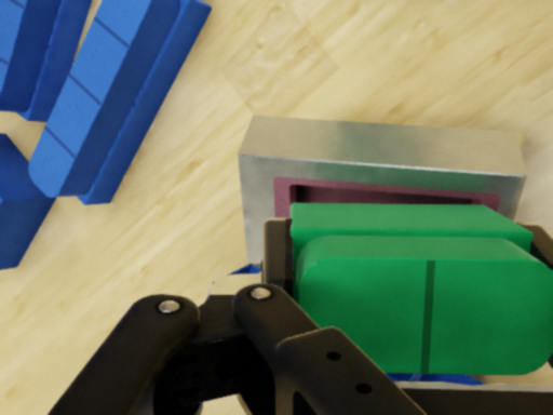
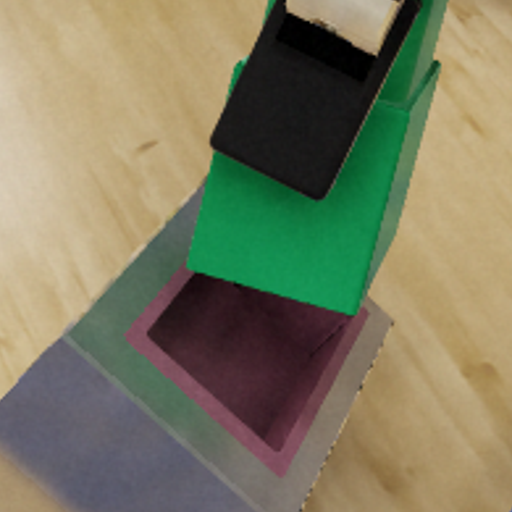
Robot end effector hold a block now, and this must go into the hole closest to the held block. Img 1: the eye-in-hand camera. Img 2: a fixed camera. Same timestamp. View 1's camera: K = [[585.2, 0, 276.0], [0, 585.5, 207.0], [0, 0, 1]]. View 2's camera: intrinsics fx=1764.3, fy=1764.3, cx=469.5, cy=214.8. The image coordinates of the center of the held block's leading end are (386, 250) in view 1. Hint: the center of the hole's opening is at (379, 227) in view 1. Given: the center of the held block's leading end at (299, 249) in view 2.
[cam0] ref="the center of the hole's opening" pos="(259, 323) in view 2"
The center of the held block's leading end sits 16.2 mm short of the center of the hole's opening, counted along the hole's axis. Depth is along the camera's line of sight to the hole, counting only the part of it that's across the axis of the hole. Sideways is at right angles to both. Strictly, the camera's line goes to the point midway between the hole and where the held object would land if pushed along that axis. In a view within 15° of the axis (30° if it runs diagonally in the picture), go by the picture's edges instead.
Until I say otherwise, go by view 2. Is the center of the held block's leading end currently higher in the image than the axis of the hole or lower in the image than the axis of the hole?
higher

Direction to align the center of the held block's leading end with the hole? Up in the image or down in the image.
down

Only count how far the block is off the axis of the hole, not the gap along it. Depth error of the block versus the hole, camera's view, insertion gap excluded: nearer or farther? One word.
farther

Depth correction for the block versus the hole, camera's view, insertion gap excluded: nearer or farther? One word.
nearer

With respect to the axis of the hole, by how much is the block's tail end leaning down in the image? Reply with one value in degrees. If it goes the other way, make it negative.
-29.2

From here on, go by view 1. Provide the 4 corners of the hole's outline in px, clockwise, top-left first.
(289, 184), (481, 199), (464, 268), (291, 251)

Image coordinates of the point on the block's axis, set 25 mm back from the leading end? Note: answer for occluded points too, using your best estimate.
(400, 273)

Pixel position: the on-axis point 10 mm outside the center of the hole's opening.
(378, 246)

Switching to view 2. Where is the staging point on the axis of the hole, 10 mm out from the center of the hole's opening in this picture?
(292, 290)

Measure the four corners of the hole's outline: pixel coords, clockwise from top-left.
(243, 211), (355, 313), (278, 454), (144, 334)

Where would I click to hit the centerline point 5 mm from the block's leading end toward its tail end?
(306, 225)

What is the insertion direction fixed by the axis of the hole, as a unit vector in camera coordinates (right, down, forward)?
[-0.67, 0.65, 0.35]

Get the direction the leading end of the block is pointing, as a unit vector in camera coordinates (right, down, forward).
[-0.26, 0.94, 0.23]

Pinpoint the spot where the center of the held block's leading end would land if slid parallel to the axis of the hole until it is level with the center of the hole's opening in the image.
(246, 303)

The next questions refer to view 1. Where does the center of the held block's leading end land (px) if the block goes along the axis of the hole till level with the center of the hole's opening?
(387, 218)

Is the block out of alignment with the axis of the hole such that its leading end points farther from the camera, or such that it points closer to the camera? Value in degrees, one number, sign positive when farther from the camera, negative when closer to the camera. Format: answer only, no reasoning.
28.5

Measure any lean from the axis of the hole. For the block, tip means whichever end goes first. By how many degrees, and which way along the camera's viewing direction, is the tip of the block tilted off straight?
28.5° away from the camera

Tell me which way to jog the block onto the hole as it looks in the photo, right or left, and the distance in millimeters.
Left, 2.6 millimeters

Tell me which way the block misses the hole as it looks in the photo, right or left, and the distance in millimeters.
Right, 2.6 millimeters
